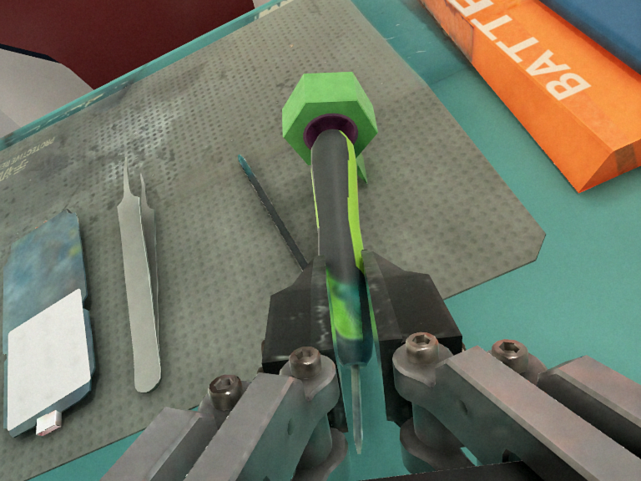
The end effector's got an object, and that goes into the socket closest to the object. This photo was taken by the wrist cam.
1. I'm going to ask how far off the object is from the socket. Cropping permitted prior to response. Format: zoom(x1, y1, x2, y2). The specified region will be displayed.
zoom(220, 60, 430, 270)
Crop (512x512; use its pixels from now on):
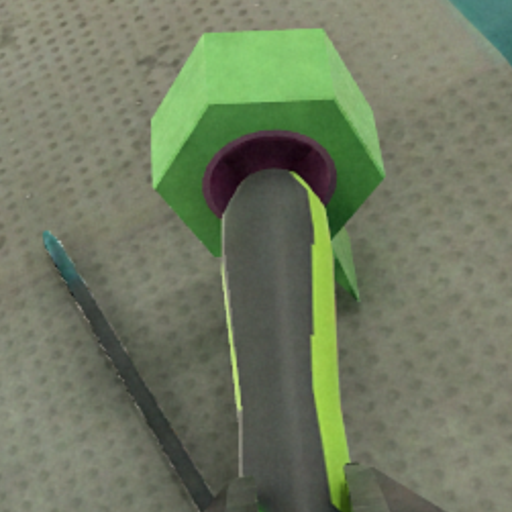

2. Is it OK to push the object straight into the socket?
Yes. It's lined up and straight, so push it straight in.

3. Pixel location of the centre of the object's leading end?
x=271, y=191

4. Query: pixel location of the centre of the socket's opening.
x=269, y=184

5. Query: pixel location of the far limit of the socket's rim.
x=274, y=227

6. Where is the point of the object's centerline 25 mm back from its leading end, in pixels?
x=282, y=308

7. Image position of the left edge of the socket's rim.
x=209, y=191

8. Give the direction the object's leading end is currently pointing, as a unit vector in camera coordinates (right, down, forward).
[-0.05, -0.83, 0.55]

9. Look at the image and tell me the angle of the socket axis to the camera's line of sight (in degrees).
42

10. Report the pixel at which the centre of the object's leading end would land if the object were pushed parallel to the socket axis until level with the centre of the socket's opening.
x=270, y=183

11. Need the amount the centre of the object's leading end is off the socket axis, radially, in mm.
0.2
